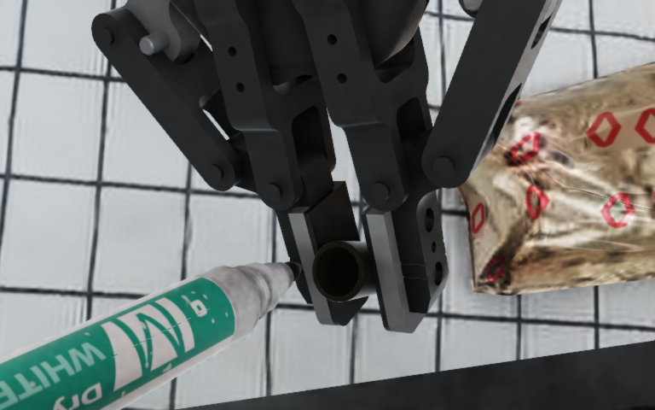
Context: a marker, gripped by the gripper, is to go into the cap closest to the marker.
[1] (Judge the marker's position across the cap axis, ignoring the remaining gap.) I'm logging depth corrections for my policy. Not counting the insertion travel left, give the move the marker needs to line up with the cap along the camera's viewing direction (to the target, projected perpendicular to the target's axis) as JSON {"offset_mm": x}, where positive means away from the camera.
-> {"offset_mm": 1.3}
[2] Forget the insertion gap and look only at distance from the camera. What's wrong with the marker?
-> Too close to the camera.
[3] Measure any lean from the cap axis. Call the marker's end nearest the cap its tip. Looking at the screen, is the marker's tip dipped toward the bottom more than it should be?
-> No
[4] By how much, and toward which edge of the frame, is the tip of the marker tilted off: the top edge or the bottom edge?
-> 12° toward the top edge
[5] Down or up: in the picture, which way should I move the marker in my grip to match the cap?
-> down
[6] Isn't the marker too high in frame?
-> Yes
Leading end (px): [299, 266]
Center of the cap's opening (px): [336, 271]
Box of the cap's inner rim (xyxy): [315, 246, 358, 296]
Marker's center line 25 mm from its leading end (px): [238, 297]
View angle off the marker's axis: 36 degrees
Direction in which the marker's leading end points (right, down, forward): [0.49, -0.19, 0.85]
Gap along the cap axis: 19.4 mm
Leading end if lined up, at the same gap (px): [296, 275]
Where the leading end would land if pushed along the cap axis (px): [340, 263]
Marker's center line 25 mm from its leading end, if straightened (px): [235, 272]
